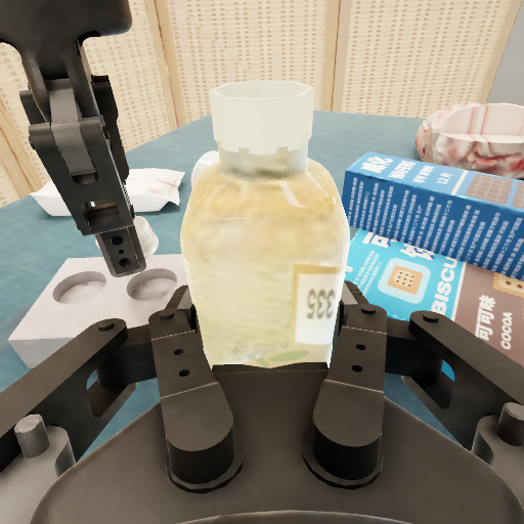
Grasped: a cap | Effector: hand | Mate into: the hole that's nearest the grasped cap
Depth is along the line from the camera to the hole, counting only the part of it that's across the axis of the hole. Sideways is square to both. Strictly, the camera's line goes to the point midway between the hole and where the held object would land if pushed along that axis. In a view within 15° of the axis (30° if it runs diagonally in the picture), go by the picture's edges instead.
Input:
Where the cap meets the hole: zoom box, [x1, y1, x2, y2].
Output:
[80, 200, 200, 320]
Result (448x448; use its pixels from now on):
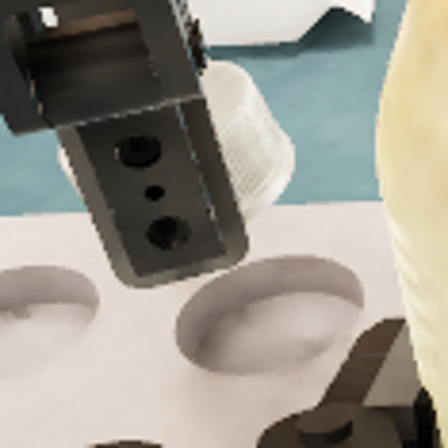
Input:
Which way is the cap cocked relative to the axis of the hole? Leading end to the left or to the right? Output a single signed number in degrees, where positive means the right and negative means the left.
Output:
11
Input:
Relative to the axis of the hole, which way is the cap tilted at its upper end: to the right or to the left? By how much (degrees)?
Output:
left, 11°
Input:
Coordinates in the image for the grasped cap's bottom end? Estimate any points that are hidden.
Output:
(200, 190)
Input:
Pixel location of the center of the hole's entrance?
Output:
(270, 311)
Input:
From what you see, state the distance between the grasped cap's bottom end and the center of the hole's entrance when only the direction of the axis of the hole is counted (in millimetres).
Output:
31.9 mm
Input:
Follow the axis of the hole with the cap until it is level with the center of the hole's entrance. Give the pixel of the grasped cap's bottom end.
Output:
(241, 318)
